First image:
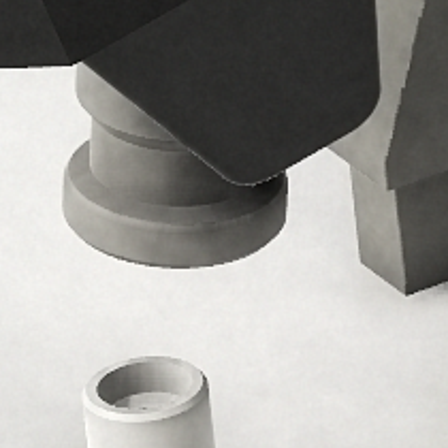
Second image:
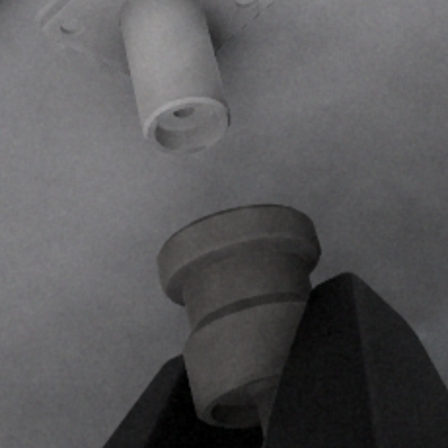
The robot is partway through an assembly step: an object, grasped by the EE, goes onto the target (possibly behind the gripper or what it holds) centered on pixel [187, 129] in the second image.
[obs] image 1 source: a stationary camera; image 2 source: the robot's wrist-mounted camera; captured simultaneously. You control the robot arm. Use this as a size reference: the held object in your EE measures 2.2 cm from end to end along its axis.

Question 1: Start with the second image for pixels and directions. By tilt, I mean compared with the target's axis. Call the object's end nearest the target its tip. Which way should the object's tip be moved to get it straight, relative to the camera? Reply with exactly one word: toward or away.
away

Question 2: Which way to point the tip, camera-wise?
Away from the camera.

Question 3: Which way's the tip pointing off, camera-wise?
Toward the camera.

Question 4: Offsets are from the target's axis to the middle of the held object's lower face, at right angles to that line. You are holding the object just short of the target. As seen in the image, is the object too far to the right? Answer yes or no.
Yes

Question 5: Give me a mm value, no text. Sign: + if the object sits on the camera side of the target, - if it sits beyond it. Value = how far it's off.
-2.9

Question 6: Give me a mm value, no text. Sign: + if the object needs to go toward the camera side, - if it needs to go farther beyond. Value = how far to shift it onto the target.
2.9
